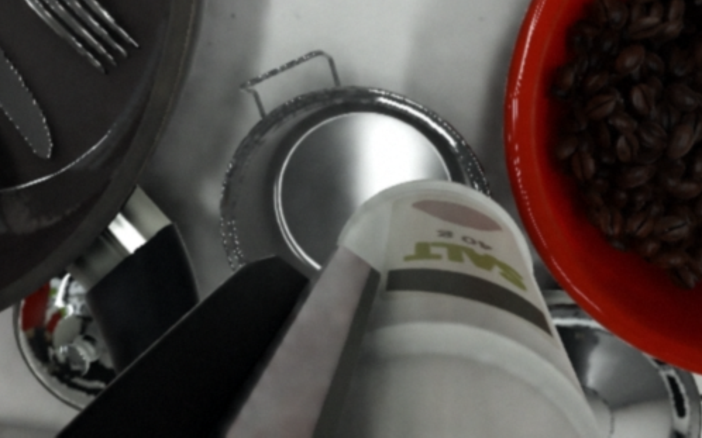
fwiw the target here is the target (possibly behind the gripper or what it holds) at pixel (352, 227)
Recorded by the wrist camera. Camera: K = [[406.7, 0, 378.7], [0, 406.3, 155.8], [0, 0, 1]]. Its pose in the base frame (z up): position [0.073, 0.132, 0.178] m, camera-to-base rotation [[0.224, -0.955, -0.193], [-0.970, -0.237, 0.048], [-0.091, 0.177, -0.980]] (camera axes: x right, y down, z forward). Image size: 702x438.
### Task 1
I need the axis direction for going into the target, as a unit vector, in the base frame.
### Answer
[0.00, 0.00, -1.00]
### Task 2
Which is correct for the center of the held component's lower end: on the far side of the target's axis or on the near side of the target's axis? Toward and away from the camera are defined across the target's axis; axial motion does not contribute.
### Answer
near side
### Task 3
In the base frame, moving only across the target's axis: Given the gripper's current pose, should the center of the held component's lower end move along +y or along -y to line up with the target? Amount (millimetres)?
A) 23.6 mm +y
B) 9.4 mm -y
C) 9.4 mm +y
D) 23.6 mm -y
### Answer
A
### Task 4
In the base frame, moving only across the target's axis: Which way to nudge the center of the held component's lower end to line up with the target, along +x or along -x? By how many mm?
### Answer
12.0 mm -x
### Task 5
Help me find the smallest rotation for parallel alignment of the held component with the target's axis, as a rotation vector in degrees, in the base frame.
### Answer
[1, 0, 0]
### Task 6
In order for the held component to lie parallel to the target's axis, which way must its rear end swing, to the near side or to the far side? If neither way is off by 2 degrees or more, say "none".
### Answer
none
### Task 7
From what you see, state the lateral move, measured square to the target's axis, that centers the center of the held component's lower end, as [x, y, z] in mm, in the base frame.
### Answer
[-12.0, 23.6, 0.0]
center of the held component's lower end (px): (429, 273)
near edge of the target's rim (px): (378, 93)
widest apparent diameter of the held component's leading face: 197 px
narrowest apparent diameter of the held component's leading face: 182 px
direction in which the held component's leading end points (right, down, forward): [0.11, -0.17, 0.98]
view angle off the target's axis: 22 degrees
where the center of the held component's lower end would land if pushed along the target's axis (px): (425, 212)
